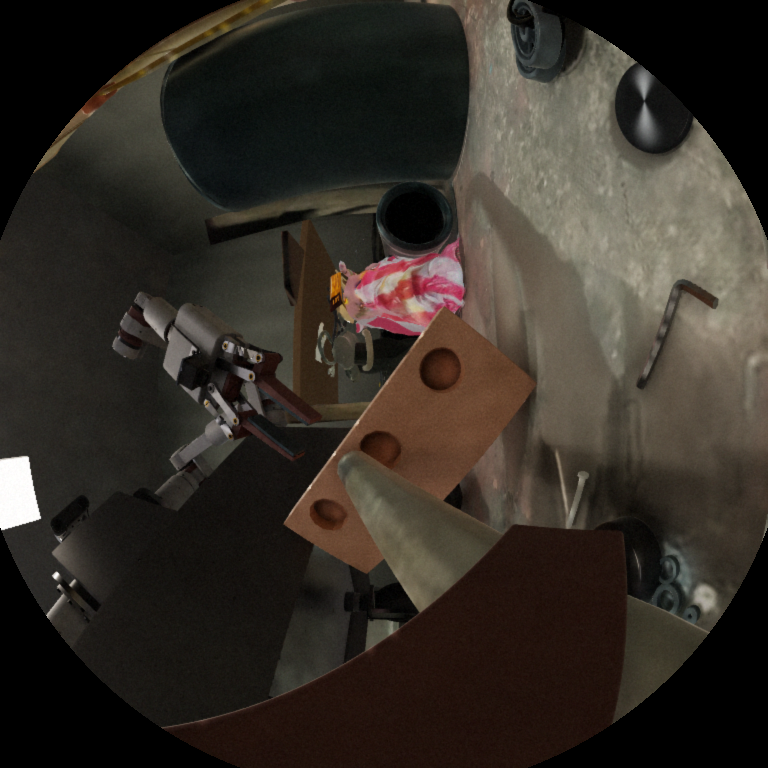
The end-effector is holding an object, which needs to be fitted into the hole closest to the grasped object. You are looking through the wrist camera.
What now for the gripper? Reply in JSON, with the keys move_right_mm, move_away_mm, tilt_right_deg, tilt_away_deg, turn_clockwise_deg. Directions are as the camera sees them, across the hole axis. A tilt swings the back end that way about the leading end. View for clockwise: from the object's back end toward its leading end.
{"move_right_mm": 14.4, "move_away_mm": -14.5, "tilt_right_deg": -15, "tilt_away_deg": 17, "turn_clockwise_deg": 0}
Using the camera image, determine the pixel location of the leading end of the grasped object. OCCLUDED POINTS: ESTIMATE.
(355, 468)
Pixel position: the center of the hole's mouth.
(379, 451)
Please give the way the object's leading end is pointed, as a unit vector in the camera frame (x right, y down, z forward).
[-0.27, 0.06, 0.96]
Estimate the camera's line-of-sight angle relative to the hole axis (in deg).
22
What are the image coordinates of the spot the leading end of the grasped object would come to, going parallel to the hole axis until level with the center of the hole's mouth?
(357, 463)
